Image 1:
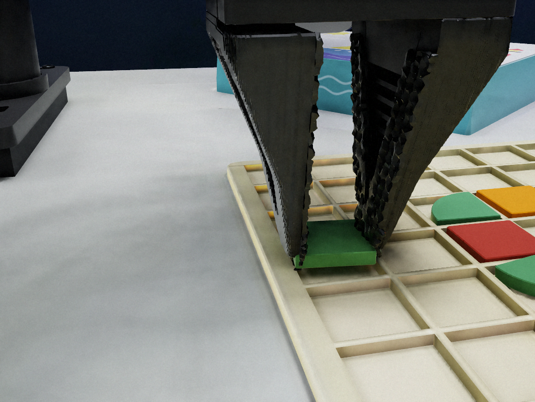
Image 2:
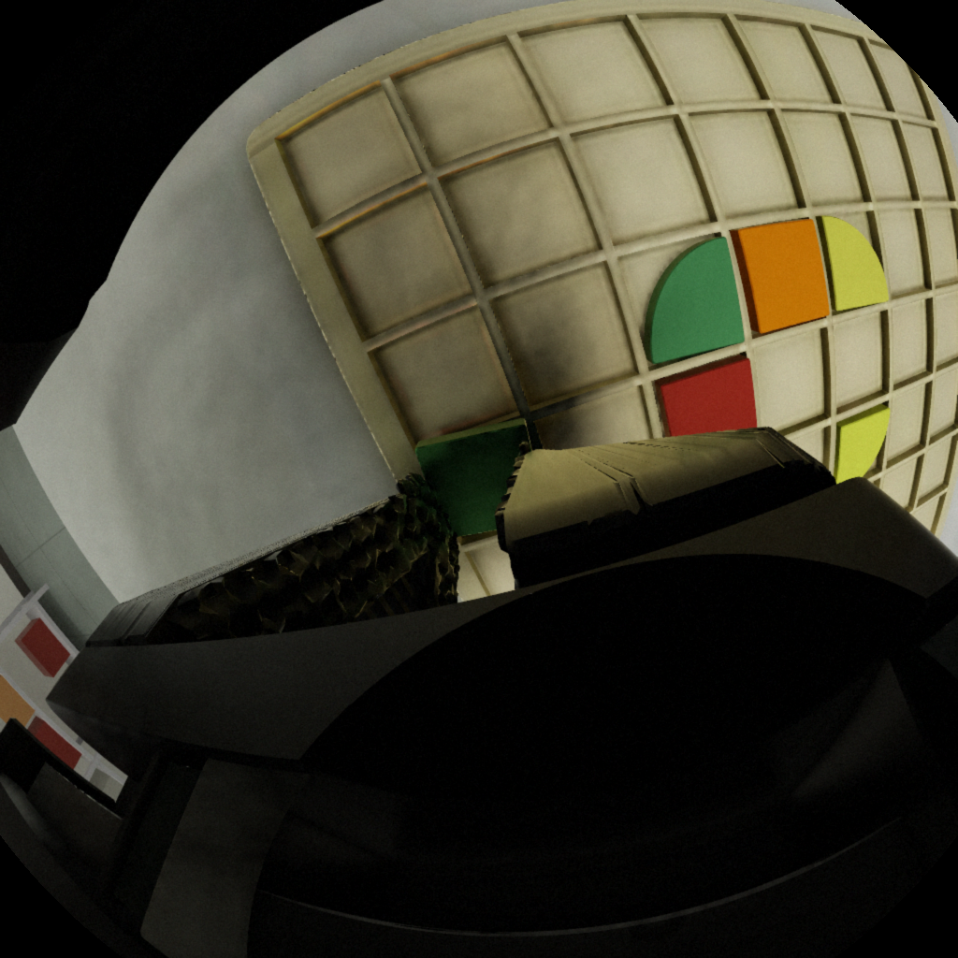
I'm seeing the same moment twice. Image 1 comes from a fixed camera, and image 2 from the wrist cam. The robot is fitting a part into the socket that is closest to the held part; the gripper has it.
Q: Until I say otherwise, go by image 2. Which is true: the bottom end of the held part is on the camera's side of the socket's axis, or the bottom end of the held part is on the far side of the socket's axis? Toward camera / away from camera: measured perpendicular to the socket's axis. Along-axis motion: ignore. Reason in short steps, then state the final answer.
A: Image 2: leading end at (483, 477), socket at (489, 490)
Image 1: leading end at (328, 248), socket at (332, 258)
Let g be the gap along the axis, d the offset away from image 2's camera, and s the offset to the right in image 2
s ≈ -1.7 mm
In image 2 it looks -3.1 mm out along the axis: 0.49 g + 0.87 d + 0.01 s = -3.1
In image 1 it looks 3.3 mm out along the axis: 0.88 g - 0.46 d - 0.04 s = 3.3
Solving: g = 1.4 mm, d = -4.3 mm
=> camera's side
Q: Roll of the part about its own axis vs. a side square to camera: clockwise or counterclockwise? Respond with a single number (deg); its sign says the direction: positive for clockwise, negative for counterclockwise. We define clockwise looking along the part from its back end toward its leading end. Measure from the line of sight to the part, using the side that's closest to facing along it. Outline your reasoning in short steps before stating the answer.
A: Across its leading end, its midline runs from (433, 487) to (535, 466)
Square to the camera, that would run from (431, 472) to (535, 481)
So it's rolled about 18° counterclockwise
=> -18
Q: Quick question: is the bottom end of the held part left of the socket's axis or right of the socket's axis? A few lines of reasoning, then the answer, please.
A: Leading end at (483, 477), socket at (489, 490)
Gap along the axis ≈ 1.4 mm
Pushed straight in, it lands at (483, 474)
Its miss has a component of 7.0 px left
Scale that way ≈ 4.0 px/mm
Offset = 7.0 / 4.0 = 1.8 mm
=> left
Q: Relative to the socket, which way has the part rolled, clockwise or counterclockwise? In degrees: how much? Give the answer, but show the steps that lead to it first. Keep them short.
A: Across its leading end, its midline runs from (433, 487) to (535, 466)
Matched to the socket, that would run from (435, 492) to (533, 460)
So it's rolled about 7° clockwise
=> 7 deg clockwise
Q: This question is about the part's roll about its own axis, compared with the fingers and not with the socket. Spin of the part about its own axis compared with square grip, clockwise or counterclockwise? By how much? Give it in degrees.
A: 5 deg clockwise
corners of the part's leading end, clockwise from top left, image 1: (286, 234), (358, 230), (376, 264), (295, 269)
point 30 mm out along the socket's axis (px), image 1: (335, 173)
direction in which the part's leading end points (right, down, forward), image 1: [0.02, 0.93, 0.37]
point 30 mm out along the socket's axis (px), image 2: (487, 567)
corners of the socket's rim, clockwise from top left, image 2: (417, 461), (523, 423), (557, 517), (460, 546)
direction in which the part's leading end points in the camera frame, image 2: [0.05, -0.46, 0.88]
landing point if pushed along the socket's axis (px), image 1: (328, 252)
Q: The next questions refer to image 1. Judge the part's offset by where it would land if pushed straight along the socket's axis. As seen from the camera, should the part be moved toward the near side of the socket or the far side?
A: near
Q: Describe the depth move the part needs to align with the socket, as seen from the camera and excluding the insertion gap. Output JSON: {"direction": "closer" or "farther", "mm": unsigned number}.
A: {"direction": "closer", "mm": 4.5}
